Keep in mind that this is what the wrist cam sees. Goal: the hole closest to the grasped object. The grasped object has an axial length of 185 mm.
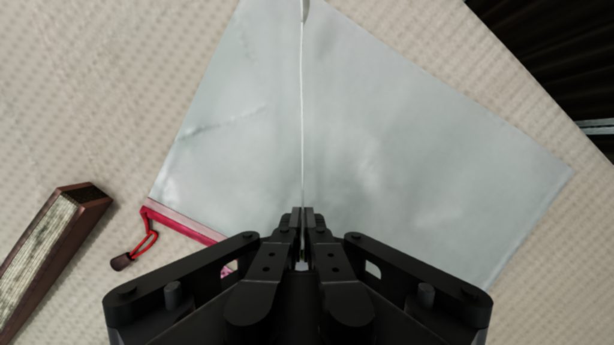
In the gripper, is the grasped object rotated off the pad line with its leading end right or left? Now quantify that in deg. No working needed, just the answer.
Right, 0.5°
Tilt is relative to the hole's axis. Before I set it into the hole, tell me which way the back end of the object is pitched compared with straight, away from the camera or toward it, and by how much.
Toward the camera by 3.6°
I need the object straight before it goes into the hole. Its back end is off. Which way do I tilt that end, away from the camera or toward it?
Away from the camera.
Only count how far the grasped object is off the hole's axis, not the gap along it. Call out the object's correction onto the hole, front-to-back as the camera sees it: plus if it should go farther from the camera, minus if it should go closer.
+2.6 mm
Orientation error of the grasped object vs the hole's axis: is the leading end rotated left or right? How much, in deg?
Right, 14.4°
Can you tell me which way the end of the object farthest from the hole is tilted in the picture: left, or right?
Left
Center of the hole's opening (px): (301, 253)
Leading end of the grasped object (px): (302, 248)
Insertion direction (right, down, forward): [-0.26, 0.96, 0.13]
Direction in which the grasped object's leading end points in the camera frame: [0.00, 0.99, 0.16]
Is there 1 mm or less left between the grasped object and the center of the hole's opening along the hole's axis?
No
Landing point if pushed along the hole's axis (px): (300, 254)
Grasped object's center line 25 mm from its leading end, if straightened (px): (310, 218)
